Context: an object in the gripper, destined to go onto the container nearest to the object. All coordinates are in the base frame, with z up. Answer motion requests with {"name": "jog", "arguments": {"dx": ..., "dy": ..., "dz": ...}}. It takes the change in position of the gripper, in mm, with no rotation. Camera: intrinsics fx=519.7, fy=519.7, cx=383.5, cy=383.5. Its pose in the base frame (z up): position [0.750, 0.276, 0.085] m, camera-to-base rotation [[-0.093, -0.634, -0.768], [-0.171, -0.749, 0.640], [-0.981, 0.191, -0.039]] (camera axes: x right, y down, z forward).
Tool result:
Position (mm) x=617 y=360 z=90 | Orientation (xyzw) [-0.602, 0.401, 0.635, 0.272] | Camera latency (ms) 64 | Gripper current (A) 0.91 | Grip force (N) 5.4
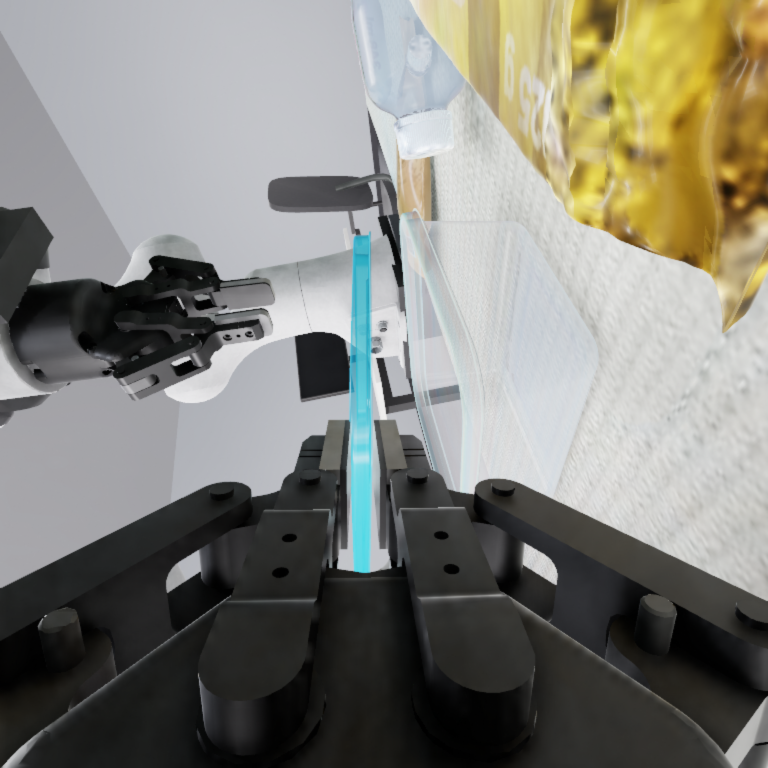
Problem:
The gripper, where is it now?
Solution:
x=617 y=360 z=90
